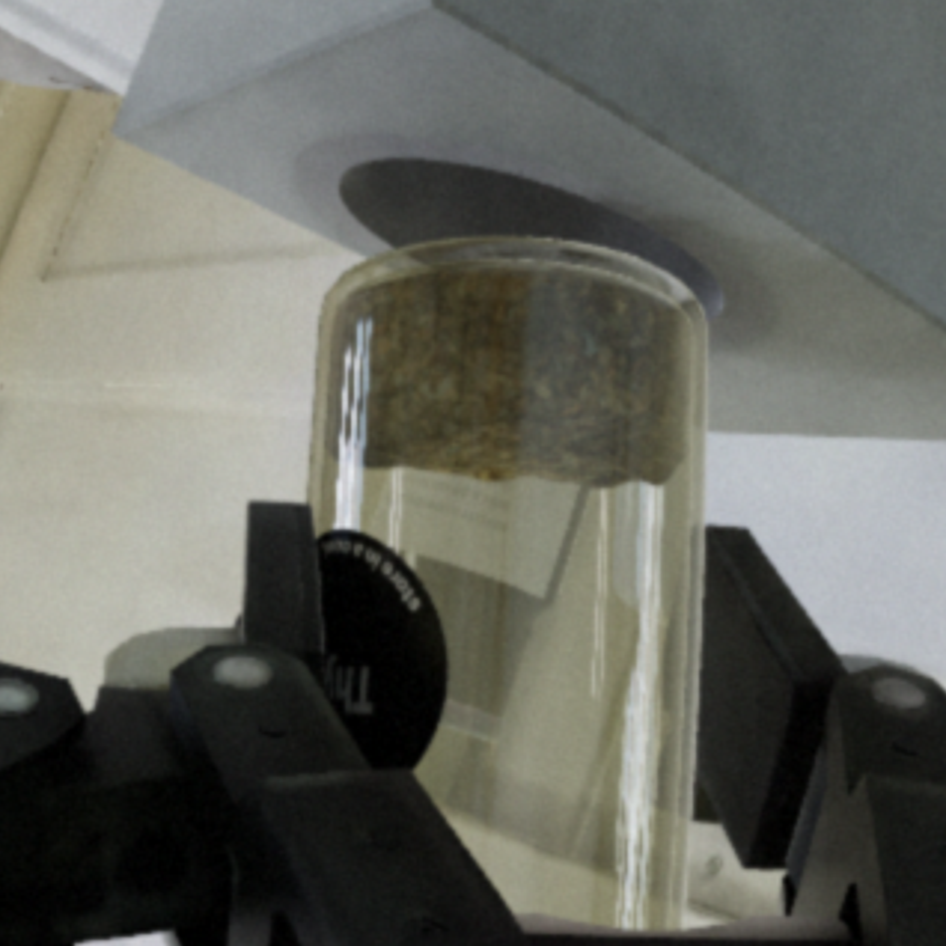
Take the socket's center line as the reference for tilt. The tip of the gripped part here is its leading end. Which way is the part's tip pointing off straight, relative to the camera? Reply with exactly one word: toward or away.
away
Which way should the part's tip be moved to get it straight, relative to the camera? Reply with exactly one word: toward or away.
toward
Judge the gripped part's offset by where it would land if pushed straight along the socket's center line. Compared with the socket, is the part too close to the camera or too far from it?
Too close
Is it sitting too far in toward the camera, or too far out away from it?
Too far in toward the camera
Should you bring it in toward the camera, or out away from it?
Out away from it
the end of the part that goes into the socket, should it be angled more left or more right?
right
